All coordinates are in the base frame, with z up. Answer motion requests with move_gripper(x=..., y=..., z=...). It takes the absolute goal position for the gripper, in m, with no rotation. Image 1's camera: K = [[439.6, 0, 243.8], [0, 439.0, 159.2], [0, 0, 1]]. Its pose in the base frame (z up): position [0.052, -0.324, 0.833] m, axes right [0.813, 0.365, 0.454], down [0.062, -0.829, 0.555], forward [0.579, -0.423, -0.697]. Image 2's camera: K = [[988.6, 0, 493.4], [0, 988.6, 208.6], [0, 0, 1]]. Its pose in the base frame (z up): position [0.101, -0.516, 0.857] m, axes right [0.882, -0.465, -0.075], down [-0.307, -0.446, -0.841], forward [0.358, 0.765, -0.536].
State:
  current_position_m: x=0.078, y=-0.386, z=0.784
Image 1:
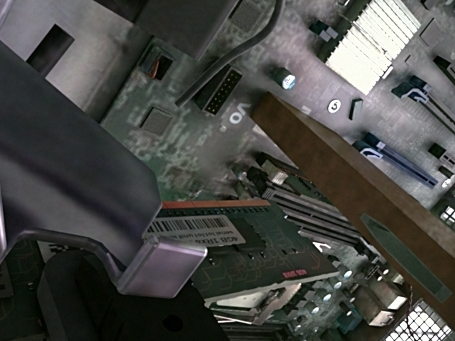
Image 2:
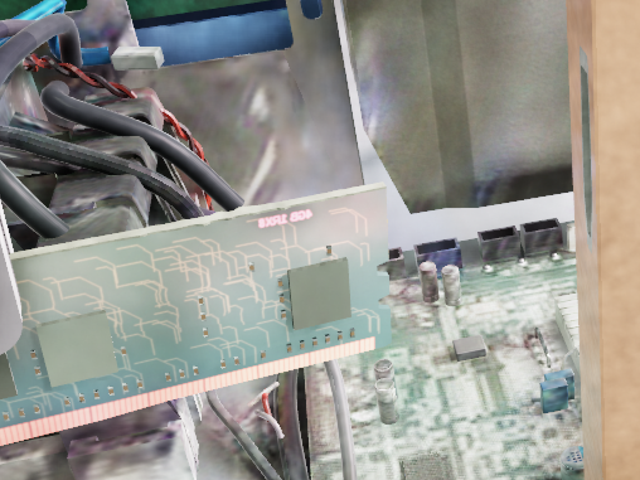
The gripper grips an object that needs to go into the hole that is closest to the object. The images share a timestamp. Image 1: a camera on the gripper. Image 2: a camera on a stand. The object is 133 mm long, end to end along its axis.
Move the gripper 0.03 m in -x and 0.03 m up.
move_gripper(x=0.048, y=-0.386, z=0.814)
